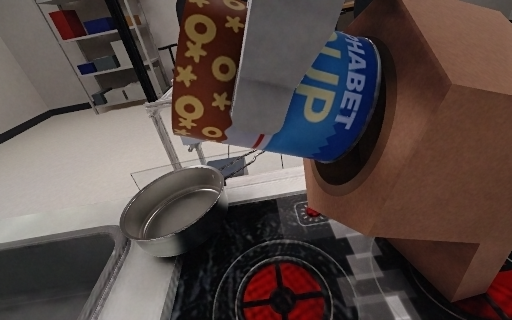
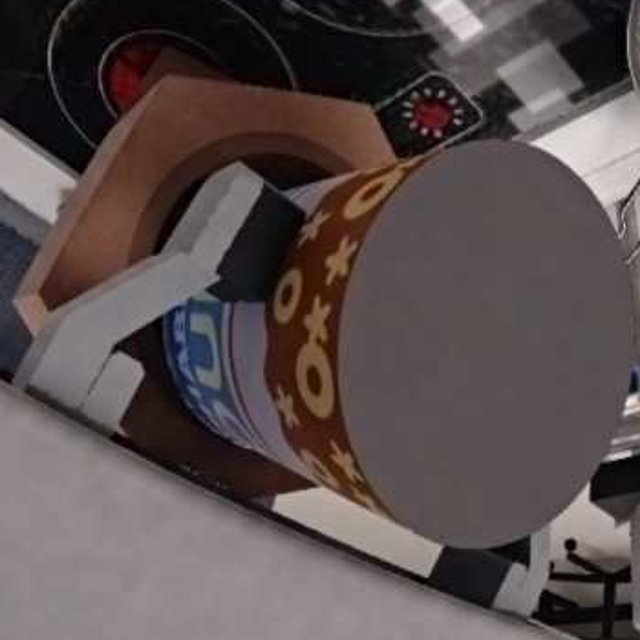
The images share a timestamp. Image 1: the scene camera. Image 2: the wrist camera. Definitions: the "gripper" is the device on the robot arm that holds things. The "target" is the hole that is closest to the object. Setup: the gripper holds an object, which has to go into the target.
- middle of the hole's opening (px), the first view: (339, 120)
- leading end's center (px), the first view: (336, 103)
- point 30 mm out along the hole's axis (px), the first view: (286, 112)
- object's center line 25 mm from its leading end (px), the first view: (293, 93)
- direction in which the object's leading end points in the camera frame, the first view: [0.96, 0.16, 0.23]
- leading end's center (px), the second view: (288, 322)
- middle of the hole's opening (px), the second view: (282, 288)
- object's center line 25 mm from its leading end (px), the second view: (338, 328)
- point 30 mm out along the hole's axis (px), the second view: (348, 282)
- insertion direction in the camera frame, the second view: [-0.55, 0.03, 0.83]
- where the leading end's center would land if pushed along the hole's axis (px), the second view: (283, 322)
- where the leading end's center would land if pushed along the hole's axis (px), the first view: (340, 104)
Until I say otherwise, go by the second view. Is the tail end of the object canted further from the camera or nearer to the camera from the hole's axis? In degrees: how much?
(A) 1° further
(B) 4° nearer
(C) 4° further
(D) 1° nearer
B
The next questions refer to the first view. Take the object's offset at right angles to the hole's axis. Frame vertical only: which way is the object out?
Toward the top
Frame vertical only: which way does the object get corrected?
Toward the bottom
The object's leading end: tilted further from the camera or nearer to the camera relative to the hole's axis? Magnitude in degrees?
3° further
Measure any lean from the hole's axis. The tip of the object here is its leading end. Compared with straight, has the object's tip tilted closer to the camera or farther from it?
Farther from the camera.
